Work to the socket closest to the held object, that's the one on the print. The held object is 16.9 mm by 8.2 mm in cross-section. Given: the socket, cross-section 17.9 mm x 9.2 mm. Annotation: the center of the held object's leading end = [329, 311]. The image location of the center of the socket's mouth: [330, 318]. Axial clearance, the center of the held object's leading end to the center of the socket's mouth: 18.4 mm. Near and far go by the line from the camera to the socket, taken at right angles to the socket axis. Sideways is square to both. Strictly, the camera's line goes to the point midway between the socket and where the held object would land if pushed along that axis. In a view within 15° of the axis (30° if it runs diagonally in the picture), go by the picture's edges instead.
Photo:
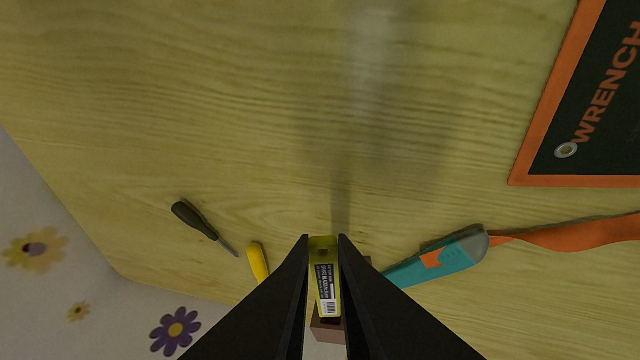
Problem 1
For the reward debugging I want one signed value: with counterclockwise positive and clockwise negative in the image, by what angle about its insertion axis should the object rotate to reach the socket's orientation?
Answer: -11°
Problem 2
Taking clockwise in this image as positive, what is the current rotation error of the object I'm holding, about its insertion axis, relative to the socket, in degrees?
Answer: -11°
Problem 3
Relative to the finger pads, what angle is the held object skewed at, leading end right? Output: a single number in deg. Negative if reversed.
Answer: +4
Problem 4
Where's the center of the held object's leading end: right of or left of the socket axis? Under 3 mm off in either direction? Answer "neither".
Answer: neither
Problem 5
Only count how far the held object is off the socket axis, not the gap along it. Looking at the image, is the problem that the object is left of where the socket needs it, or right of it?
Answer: It's right of it.
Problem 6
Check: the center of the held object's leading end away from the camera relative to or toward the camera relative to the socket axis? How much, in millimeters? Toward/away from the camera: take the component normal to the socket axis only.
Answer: 4.8 mm toward
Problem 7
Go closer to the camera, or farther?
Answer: Farther.
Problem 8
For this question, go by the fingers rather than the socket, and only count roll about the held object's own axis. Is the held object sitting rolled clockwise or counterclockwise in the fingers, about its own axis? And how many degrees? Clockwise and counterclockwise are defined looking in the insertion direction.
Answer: 1 deg counterclockwise
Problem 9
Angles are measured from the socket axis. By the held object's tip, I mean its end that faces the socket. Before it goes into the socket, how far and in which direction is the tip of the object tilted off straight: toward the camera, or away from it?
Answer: 14° away from the camera
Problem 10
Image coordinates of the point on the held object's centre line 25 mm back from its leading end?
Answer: [328, 299]
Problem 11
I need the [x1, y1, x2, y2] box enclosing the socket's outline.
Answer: [319, 312, 341, 325]
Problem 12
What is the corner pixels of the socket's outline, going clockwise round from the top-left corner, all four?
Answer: [321, 312], [341, 314], [340, 325], [319, 323]
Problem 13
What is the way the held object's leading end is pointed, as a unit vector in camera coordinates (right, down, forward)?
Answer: [0.07, 0.74, 0.67]
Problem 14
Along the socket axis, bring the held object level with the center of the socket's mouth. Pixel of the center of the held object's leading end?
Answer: [334, 323]
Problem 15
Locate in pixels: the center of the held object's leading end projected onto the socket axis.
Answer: [325, 307]
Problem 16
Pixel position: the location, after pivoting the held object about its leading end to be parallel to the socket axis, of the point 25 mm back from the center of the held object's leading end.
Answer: [322, 293]
